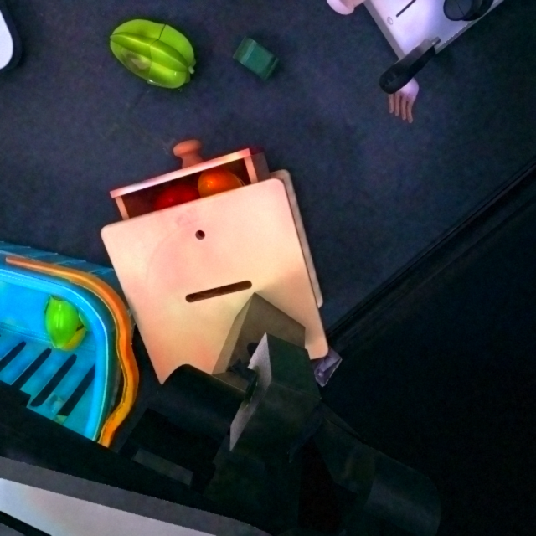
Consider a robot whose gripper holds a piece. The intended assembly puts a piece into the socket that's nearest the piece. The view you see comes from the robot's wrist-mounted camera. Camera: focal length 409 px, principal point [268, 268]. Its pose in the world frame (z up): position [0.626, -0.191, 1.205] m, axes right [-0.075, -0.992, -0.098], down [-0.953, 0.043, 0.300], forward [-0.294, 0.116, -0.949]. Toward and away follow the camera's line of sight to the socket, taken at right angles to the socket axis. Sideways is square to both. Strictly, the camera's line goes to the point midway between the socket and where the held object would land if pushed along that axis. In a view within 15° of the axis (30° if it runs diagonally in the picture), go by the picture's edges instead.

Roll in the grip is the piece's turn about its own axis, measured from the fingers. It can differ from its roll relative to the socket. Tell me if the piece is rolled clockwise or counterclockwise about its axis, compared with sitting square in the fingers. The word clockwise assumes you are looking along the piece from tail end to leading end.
Counterclockwise
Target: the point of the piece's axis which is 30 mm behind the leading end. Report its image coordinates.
[283, 375]
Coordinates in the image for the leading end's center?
[252, 428]
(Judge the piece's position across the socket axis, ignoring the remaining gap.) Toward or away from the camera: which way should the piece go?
Away from the camera
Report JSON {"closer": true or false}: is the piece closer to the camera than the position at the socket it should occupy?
{"closer": true}
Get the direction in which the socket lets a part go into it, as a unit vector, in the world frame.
[-0.77, 0.63, 0.00]
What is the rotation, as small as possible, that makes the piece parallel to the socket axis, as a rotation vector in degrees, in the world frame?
[-1, -2, -9]
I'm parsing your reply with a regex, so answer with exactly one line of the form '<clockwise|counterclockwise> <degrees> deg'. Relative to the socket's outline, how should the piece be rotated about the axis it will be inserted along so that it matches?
clockwise 9 deg
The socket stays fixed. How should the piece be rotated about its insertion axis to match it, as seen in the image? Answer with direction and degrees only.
clockwise 9 degrees
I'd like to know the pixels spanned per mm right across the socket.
2.3
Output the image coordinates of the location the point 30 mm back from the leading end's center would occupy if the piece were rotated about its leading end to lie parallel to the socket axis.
[292, 382]
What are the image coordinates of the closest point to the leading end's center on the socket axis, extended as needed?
[253, 425]
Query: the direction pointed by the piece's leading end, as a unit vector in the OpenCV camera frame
[-0.45, 0.85, 0.28]
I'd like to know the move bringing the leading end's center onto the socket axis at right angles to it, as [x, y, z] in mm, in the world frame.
[0.1, 0.1, -2.2]
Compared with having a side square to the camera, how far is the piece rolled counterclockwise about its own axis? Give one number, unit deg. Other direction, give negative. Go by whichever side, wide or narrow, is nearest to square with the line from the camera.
22
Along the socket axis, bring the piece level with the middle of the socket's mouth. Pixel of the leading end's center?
[245, 436]
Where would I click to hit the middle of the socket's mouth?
[246, 432]
